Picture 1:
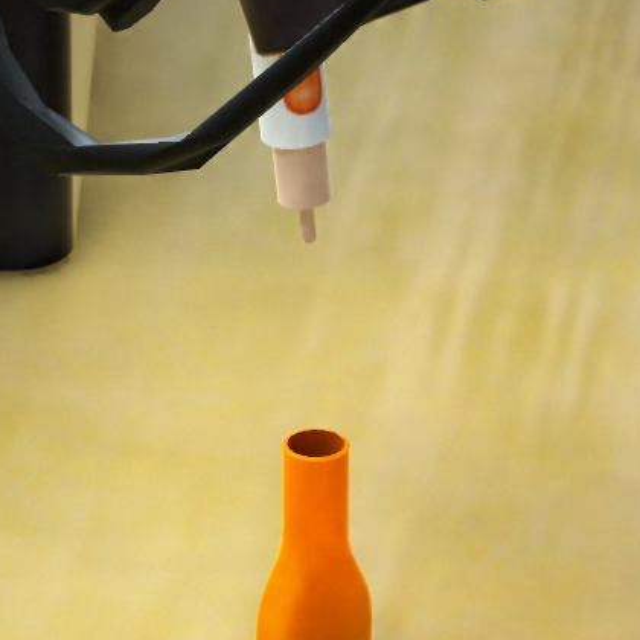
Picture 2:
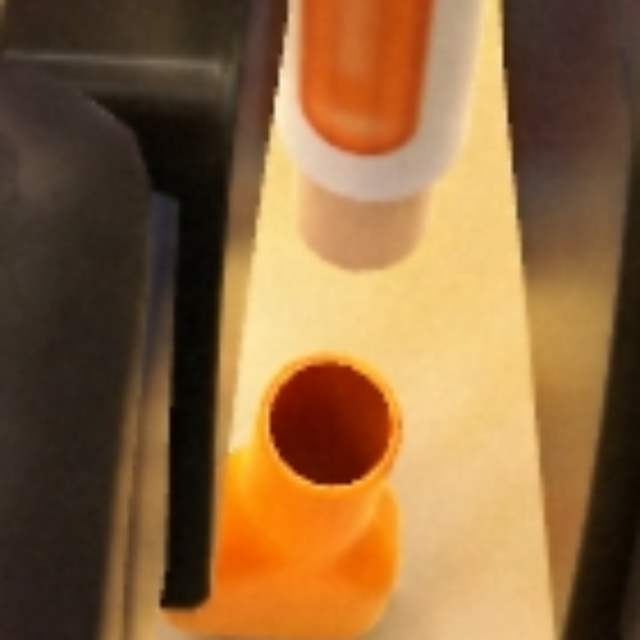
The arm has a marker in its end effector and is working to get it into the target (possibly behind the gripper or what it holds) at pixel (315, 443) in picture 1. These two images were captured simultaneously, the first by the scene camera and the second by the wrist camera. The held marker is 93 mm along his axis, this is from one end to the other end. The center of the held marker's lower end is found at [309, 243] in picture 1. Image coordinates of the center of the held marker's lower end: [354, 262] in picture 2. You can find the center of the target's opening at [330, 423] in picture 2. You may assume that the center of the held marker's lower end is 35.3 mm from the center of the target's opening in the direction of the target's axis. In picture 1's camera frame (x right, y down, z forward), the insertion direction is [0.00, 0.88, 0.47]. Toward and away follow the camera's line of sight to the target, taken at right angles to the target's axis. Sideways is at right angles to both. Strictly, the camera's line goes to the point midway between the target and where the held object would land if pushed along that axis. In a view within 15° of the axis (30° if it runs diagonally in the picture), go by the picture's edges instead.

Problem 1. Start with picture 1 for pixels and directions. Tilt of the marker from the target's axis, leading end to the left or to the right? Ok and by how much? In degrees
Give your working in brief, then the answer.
Leading end at [309, 243]
20 mm back along its center line: [297, 120]
If it were straight, that would be at [310, 119]
The difference has a component of 13.4 px to the left
At about 6.84 px/mm, that's 13.4 / 6.84 = 2.0 mm
Its top leans asin(2.0 / 20) = 6° that way, so its leading end points to the right
Answer: Right, 6 degrees
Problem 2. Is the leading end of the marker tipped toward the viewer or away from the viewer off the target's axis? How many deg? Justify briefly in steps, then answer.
If it were straight, the marker would be seen about 64° from end-on
It's seen about 65° from end-on
Its top leans 65 - 64 = 1° away from the viewer, so its leading end points toward the viewer
Answer: Toward, 1 degree
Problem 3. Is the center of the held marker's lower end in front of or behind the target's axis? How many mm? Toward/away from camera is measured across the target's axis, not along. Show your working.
Picture 1: leading end at [309, 243], target at [315, 443]
Picture 2: leading end at [354, 262], target at [330, 423]
Let g be the gap along the axis, d the offset away from picture 1's camera, and s the offset to the right in picture 1
s ≈ -1.2 mm
In picture 1 it looks 29.7 mm out along the axis: 0.88 g + 0.48 d = 29.7
In picture 2 it looks 9.0 mm out along the axis: 0.31 g + 0.89 d - 0.33 s = 9.0
Solving: g = 35.2 mm, d = -2.6 mm
Answer: In front, 2.6 mm
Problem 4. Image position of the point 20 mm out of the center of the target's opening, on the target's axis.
[317, 326]
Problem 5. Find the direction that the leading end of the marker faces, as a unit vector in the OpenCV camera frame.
[0.09, 0.88, 0.46]
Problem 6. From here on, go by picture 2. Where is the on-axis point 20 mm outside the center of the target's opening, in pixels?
[367, 329]
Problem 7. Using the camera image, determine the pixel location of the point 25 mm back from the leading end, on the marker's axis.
[381, 54]
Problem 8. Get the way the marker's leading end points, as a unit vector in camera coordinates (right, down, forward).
[-0.04, 0.61, 0.79]
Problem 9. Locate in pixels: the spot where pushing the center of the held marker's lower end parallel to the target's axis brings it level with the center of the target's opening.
[291, 440]
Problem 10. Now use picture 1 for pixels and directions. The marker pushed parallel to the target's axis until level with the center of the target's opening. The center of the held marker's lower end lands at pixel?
[307, 452]
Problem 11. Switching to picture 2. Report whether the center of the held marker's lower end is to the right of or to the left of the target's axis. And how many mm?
Left, 2.2 mm
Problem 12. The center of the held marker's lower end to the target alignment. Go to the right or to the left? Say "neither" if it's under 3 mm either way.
neither
